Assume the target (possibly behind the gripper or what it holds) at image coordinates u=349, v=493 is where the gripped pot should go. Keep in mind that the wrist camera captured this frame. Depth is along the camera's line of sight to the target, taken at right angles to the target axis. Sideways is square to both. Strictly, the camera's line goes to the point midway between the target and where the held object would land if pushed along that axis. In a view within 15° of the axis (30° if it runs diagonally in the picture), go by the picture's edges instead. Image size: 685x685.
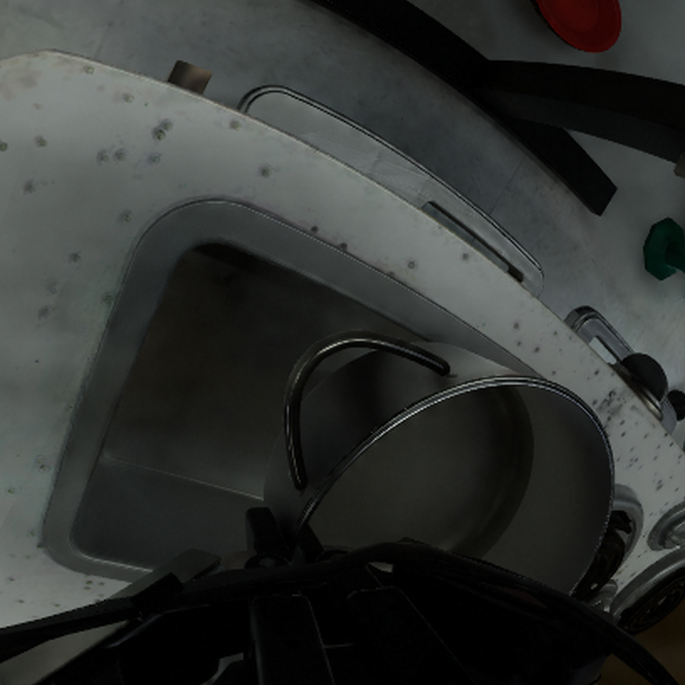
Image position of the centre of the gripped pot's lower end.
x=397, y=473
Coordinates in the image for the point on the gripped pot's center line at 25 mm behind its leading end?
x=423, y=506
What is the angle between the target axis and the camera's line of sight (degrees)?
47
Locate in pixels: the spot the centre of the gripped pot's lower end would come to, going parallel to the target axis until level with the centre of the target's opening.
x=383, y=448
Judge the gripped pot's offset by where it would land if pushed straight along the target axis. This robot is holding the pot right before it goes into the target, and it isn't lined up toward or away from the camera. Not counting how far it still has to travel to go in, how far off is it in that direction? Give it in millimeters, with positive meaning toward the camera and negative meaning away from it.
+16 mm
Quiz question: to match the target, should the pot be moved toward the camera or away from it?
Away from it
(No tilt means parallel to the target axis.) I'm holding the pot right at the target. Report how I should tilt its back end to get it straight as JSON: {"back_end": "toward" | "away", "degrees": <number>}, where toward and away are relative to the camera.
{"back_end": "away", "degrees": 10}
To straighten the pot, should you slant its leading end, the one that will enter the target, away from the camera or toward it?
toward
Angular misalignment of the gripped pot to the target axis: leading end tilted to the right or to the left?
left
